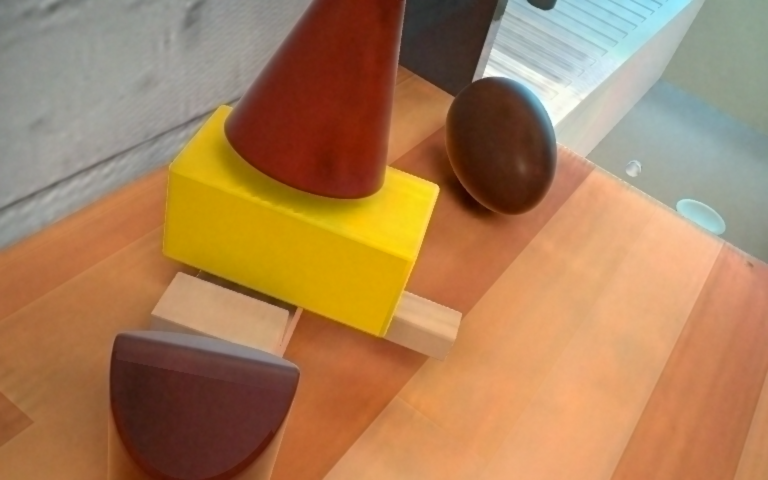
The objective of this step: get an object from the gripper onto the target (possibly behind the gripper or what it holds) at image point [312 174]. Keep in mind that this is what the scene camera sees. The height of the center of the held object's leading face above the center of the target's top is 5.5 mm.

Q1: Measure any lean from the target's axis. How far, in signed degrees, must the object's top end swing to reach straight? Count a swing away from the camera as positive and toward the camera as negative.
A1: -13°

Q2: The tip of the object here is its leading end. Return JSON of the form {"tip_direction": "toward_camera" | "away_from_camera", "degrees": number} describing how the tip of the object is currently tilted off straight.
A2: {"tip_direction": "toward_camera", "degrees": 13}

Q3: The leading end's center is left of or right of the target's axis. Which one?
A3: left

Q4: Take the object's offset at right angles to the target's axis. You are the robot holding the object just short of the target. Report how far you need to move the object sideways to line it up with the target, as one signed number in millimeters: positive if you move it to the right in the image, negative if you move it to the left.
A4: +2.9 mm

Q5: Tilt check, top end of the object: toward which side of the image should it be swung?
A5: Left
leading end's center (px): (305, 154)
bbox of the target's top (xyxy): [166, 101, 442, 259]
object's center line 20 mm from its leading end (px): (335, 75)
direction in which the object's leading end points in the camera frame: [-0.38, 0.80, 0.46]
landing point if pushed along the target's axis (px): (300, 172)
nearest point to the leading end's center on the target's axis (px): (317, 156)
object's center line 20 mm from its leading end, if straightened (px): (322, 80)
